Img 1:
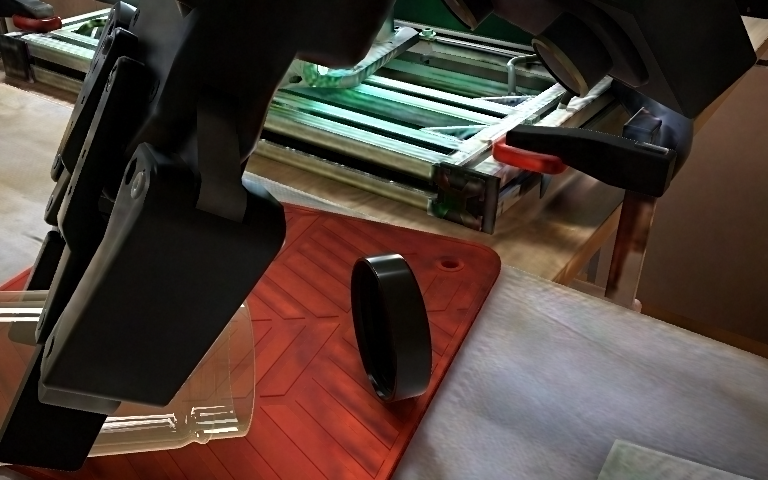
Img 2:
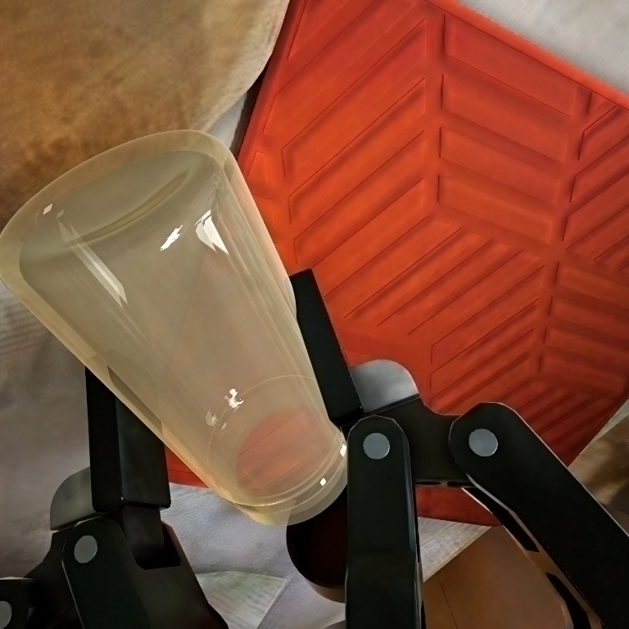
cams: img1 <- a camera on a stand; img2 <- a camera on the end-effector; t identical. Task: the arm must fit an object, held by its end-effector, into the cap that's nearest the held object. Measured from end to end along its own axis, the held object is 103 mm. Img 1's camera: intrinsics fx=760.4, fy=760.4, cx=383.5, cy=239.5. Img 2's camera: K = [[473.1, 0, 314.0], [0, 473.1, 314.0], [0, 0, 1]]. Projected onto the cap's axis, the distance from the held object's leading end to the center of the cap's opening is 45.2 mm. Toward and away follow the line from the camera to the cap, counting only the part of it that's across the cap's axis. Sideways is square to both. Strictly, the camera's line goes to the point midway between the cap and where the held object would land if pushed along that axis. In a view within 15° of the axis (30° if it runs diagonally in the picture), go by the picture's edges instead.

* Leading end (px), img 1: (240, 362)
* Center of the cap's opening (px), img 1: (371, 329)
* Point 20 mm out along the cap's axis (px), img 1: (314, 341)
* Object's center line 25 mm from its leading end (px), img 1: (157, 367)
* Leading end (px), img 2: (290, 456)
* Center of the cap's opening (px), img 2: (346, 520)
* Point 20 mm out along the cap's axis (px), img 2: (329, 490)
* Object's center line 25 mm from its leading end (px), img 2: (262, 416)
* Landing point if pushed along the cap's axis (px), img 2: (332, 530)
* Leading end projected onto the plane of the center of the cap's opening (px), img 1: (377, 335)

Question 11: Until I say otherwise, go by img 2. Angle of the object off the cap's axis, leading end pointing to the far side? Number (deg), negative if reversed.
10

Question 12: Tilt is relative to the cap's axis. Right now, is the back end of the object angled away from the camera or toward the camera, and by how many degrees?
Toward the camera, 10 degrees

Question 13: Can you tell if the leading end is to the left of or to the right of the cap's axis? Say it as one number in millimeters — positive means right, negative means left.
-6.2

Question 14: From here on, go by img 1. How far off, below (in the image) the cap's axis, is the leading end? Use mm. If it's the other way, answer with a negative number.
2.2

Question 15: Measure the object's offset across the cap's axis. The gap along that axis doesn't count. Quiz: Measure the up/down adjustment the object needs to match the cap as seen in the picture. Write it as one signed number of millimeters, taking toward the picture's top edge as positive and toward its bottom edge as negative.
+2.2 mm
